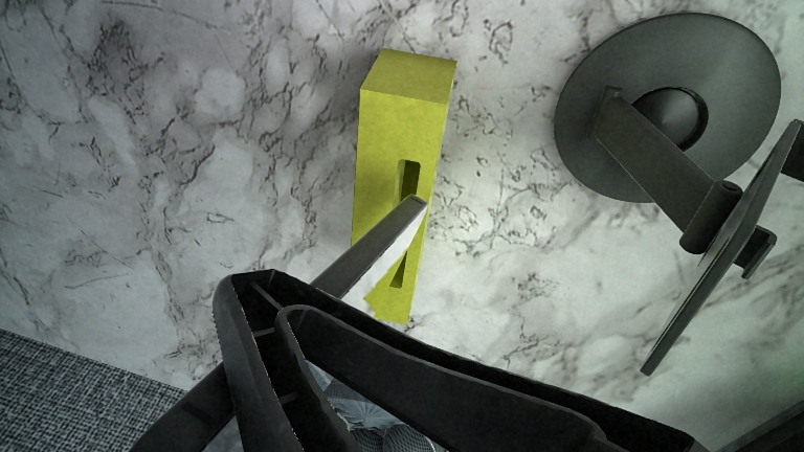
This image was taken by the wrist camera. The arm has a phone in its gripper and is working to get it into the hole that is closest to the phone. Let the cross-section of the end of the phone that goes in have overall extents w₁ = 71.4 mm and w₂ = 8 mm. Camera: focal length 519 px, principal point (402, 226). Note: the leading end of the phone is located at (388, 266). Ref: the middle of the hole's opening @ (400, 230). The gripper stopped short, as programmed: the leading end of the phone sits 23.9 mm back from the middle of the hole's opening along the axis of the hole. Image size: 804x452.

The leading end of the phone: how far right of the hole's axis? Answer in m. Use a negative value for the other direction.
-0.0005

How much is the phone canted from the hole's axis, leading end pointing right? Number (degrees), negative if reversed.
11.6

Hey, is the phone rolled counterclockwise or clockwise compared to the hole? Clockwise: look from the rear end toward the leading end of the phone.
clockwise

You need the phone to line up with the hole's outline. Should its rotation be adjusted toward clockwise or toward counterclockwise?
It should be adjusted toward counterclockwise.

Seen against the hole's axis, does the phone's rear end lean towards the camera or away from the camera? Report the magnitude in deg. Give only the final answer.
18.3° towards

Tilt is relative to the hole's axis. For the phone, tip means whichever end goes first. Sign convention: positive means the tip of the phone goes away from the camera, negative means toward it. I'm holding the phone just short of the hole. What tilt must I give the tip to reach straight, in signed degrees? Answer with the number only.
-18.3
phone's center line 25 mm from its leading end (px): (366, 292)
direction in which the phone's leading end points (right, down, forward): [0.29, -0.30, 0.91]
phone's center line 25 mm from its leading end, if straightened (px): (375, 313)
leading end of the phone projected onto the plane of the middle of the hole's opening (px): (399, 228)
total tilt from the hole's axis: 21.5°
